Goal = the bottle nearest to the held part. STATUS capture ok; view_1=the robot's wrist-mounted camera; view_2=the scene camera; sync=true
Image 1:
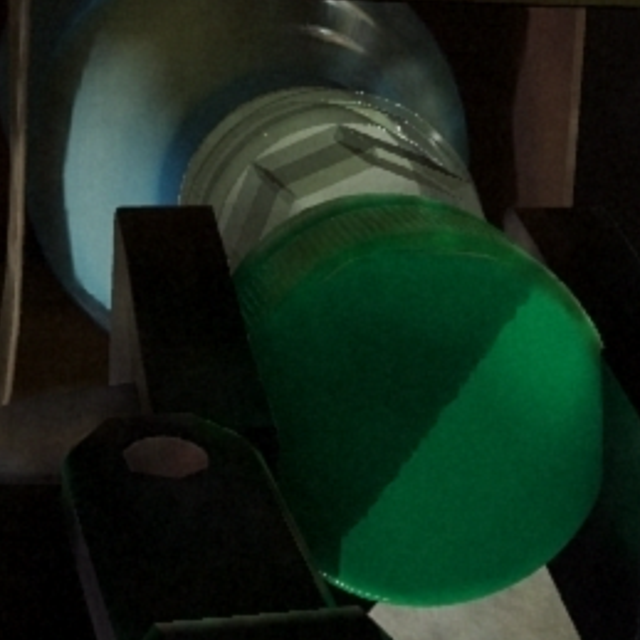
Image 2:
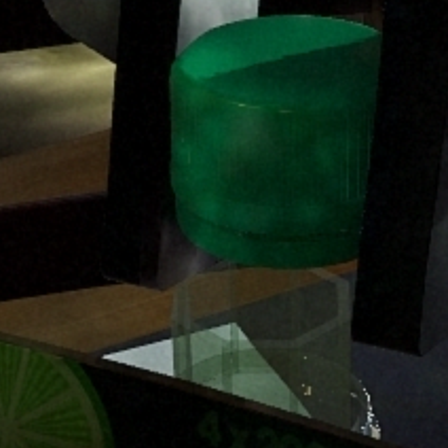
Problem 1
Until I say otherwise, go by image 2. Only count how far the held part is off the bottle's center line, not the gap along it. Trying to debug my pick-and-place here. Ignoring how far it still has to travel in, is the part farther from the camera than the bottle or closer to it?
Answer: Farther
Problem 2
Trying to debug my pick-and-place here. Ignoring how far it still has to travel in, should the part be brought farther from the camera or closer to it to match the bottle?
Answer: Closer
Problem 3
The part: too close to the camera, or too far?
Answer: Too far
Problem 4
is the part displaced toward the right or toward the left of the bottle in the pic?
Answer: toward the right
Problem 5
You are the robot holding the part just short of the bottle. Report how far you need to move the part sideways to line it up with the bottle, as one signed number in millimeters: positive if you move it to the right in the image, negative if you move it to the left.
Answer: -3.5 mm
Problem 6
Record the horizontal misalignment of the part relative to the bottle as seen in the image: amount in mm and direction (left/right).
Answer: 3.5 mm right
